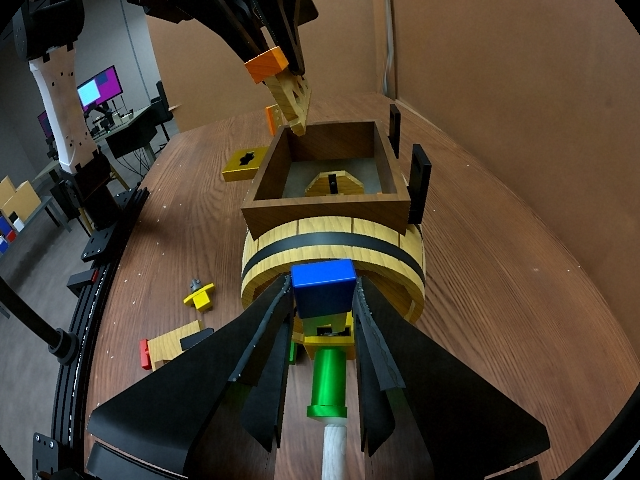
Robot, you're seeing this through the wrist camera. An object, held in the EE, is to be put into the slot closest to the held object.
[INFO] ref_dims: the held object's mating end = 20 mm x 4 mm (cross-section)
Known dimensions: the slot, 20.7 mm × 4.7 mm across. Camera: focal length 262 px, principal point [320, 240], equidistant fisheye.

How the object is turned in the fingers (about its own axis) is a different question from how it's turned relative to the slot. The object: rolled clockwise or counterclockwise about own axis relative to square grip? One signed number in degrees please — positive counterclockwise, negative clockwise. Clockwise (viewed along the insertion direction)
+11

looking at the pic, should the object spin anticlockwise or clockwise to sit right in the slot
clockwise

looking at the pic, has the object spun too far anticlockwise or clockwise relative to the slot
anticlockwise

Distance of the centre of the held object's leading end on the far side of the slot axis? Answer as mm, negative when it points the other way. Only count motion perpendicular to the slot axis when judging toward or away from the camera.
-3.0

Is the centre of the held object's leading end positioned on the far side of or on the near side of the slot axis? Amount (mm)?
3.0 mm to the near side

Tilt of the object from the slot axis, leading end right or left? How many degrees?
5 deg left

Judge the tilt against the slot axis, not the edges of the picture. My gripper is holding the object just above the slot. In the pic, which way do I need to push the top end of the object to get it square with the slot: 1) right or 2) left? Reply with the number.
2

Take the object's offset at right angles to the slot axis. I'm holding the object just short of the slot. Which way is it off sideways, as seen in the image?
Left.

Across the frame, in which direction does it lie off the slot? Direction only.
left

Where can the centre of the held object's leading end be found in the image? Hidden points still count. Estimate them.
[324, 332]

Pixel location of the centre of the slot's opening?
[329, 330]

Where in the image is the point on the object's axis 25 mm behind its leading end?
[323, 308]

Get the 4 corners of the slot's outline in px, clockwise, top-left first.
[309, 326], [349, 326], [349, 335], [309, 335]

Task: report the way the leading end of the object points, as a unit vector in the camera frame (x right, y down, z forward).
[0.02, 0.70, 0.71]

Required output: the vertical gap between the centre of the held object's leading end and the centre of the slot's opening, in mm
5.8

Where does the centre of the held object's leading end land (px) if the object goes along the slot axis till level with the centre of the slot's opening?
[325, 337]

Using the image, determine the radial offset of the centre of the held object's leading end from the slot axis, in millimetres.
4.2
